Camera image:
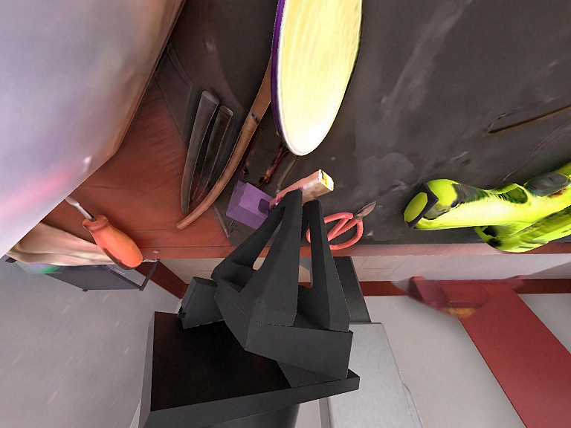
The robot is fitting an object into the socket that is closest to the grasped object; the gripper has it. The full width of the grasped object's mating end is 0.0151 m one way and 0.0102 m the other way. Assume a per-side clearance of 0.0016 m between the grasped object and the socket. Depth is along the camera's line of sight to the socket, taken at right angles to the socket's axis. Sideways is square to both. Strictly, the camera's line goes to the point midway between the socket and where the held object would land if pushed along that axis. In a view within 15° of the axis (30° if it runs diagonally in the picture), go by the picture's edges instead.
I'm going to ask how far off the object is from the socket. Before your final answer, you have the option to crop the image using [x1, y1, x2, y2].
[240, 160, 340, 260]
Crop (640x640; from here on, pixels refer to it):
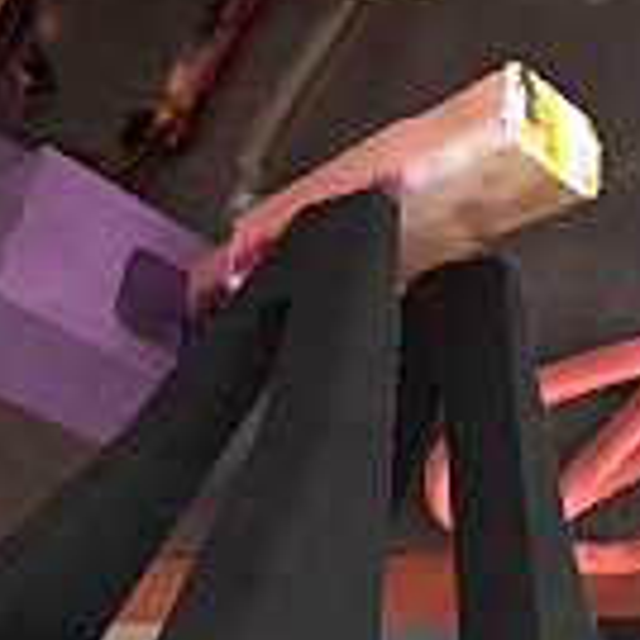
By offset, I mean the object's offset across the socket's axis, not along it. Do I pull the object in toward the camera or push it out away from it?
Pull it in toward the camera, 7 mm.
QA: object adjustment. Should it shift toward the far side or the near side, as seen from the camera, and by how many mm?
Near side, 7 mm
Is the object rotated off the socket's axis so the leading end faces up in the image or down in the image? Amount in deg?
Up, 0.8 degrees
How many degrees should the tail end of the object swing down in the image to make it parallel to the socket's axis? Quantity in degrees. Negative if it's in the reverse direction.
-0.8
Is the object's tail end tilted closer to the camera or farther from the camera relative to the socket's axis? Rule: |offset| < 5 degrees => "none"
none
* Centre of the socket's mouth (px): [175, 309]
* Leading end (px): [220, 298]
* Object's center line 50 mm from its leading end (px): [486, 160]
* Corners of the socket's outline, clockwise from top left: [133, 240], [235, 300], [217, 378], [108, 320]
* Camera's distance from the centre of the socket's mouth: 15.1 cm
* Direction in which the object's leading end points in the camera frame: [-0.63, 0.27, 0.73]
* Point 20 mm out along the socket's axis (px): [263, 260]
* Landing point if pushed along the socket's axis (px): [214, 302]
